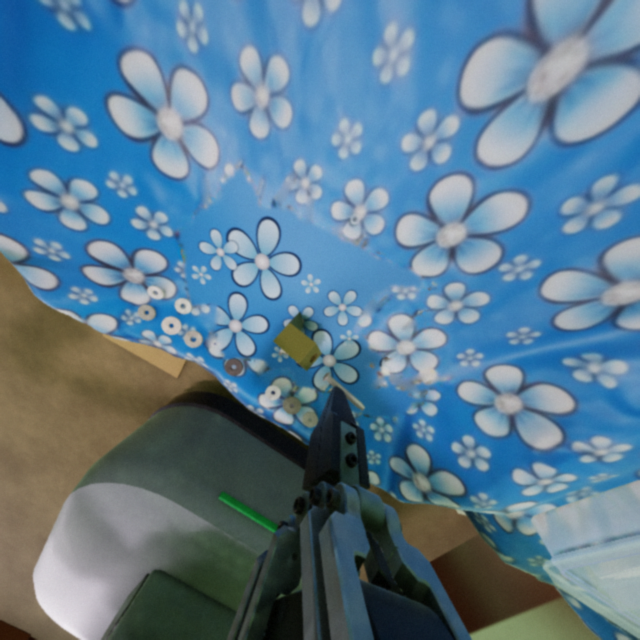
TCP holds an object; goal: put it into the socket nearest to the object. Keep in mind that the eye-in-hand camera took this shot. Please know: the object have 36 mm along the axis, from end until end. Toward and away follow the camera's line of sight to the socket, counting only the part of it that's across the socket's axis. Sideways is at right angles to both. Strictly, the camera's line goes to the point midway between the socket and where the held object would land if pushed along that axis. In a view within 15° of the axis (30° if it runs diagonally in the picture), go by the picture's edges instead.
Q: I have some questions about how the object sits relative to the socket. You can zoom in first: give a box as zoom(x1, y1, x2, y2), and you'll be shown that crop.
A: zoom(280, 310, 380, 410)
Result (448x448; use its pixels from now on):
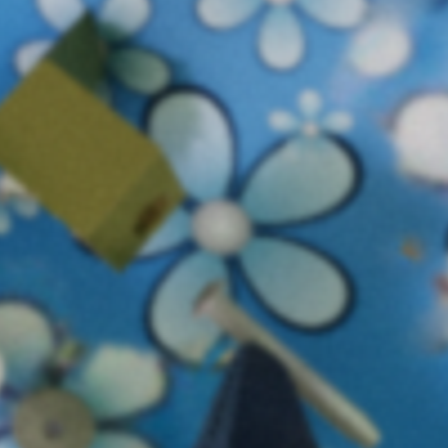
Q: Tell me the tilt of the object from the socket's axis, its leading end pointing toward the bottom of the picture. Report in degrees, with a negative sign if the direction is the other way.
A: -1
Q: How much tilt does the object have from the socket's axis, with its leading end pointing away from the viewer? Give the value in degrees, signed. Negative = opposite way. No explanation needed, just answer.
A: -16
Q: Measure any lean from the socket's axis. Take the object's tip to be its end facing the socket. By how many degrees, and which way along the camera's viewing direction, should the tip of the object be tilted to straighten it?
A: 16° away from the camera
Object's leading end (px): [200, 292]
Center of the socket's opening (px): [151, 214]
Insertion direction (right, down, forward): [-0.74, -0.52, 0.42]
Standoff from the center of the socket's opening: 1.46 cm
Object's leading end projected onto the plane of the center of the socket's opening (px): [137, 237]
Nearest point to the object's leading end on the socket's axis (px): [216, 268]
